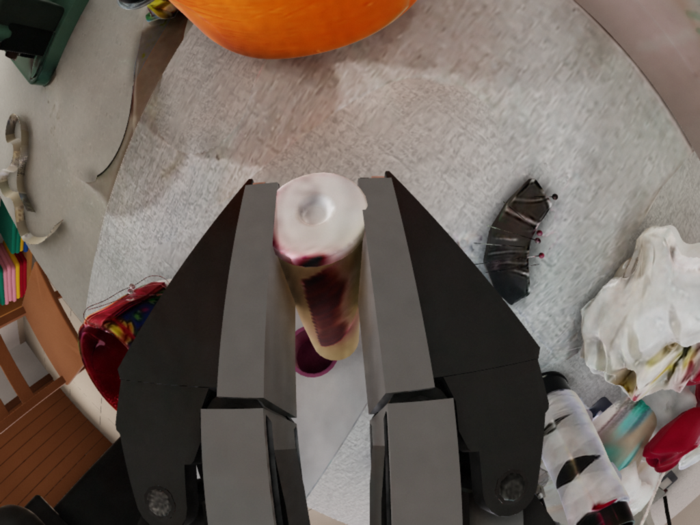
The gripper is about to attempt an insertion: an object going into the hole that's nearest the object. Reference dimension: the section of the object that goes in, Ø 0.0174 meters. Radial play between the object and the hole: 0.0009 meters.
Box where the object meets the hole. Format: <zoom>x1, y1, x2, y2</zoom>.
<zoom>230, 240, 410, 420</zoom>
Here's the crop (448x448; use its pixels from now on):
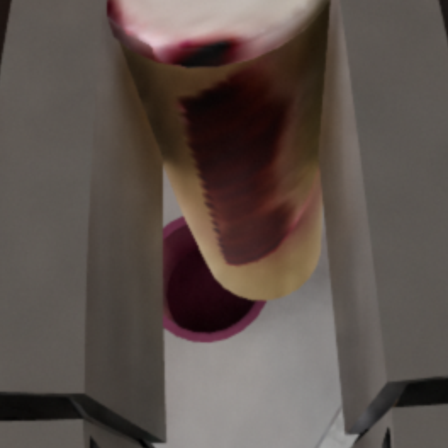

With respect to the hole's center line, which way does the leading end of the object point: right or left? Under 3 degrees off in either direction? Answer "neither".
neither

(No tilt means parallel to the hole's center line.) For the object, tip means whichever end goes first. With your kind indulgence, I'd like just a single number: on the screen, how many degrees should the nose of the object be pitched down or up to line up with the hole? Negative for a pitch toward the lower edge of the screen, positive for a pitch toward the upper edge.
+4°

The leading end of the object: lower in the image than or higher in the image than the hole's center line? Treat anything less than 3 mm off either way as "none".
none

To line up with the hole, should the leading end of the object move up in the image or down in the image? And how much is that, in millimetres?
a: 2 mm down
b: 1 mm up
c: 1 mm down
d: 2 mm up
a

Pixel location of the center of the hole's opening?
(205, 276)

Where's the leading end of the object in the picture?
(262, 244)

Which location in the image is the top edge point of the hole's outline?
(207, 220)

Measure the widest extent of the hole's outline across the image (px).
114 px

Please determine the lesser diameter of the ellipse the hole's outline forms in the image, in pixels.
111 px

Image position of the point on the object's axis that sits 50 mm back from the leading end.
(234, 80)

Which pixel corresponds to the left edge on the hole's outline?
(148, 274)

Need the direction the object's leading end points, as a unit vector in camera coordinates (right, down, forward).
[0.01, 0.51, 0.86]

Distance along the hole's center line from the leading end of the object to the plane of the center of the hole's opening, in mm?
Hard to tell when looking along the axis: probably 7 to 21 mm. A side view would help.

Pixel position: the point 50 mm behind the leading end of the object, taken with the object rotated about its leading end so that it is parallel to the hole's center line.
(238, 113)

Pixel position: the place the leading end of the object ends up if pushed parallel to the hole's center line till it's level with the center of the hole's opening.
(266, 265)
